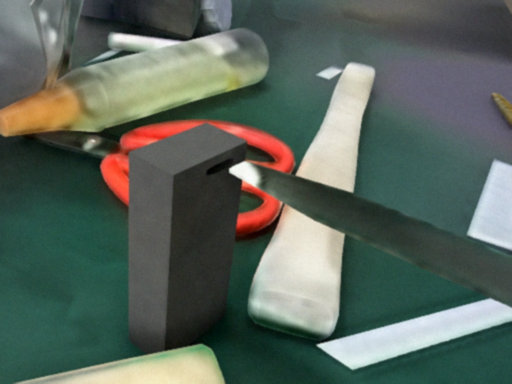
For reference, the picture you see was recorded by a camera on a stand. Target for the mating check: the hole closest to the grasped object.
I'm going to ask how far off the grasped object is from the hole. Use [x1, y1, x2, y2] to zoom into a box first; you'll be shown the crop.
[140, 70, 350, 280]
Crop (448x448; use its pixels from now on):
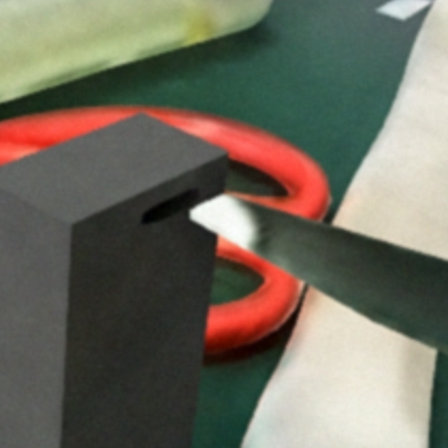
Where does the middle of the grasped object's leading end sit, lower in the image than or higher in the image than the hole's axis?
Higher
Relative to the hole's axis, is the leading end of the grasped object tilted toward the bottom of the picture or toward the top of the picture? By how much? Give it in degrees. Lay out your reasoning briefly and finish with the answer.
Leading end at (208, 205)
20 mm back along its center line: (325, 255)
If it were straight, that would be at (324, 261)
The difference has a component of 6.3 px toward the top of the picture
At about 7.53 px/mm, that's 6.3 / 7.53 = 0.8 mm
Its tail end leans asin(0.8 / 20) = 2° that way, so its leading end points toward the bottom of the picture
=> Down, 2°
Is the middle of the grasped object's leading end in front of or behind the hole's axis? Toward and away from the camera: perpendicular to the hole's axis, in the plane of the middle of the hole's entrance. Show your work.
Leading end at (208, 205), hole at (170, 207)
Gap along the axis ≈ 2.7 mm
Pushed straight in, it lands at (193, 198)
Its miss has a component of 16.5 px away from the viewer
Scale that way ≈ 3.78 px/mm
Offset = 16.5 / 3.78 = 4.4 mm
=> Behind
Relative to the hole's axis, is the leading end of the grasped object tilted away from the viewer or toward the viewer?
Away
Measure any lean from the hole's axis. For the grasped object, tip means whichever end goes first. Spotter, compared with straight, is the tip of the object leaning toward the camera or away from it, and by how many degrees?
Away from the camera, 2°
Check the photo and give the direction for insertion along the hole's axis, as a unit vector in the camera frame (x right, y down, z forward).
[-0.79, -0.40, 0.47]
